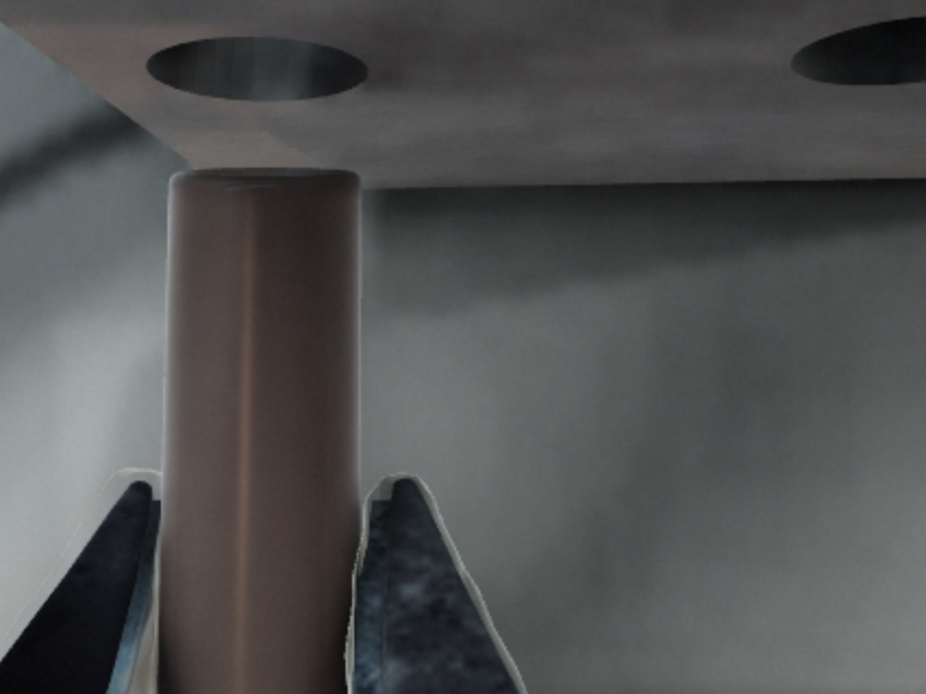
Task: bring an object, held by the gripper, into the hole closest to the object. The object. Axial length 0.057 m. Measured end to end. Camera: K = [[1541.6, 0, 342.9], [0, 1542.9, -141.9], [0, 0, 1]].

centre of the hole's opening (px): (258, 72)
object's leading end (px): (266, 171)
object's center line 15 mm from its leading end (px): (263, 420)
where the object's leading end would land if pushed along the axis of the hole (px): (267, 79)
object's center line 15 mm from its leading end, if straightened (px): (262, 425)
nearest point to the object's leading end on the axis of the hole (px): (256, 165)
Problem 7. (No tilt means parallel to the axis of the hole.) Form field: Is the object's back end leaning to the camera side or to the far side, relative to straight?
The back end leans 11° to the far side.
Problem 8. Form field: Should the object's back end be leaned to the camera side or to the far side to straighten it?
The back end should be leaned 11° to the camera side.
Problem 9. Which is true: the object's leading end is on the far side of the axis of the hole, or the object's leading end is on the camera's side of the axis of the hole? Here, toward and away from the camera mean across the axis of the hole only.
far side
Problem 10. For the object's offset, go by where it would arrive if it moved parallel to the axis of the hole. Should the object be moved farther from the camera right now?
No
